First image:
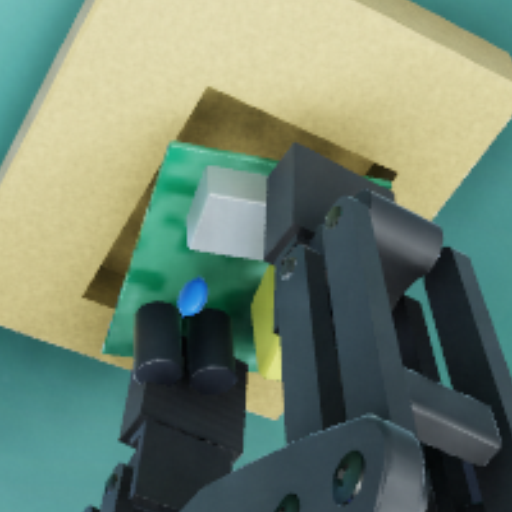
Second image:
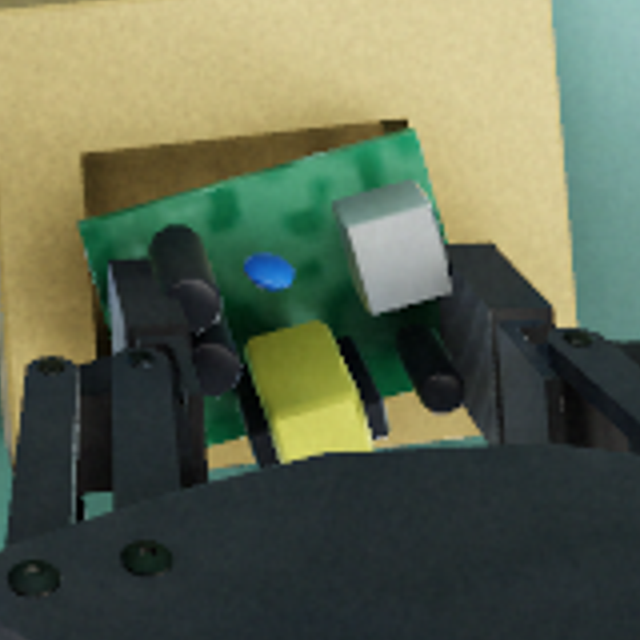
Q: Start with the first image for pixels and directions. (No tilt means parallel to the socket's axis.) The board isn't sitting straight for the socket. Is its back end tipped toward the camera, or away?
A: Away
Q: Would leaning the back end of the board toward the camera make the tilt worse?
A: No
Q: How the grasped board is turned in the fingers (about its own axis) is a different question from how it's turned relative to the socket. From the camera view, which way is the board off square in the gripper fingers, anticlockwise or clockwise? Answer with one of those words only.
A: anticlockwise
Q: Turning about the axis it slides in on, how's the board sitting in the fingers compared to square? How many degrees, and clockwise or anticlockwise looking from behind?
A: 13 degrees anticlockwise
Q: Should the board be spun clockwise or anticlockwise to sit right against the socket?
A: clockwise
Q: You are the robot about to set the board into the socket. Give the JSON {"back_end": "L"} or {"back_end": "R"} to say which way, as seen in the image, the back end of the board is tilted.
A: {"back_end": "R"}
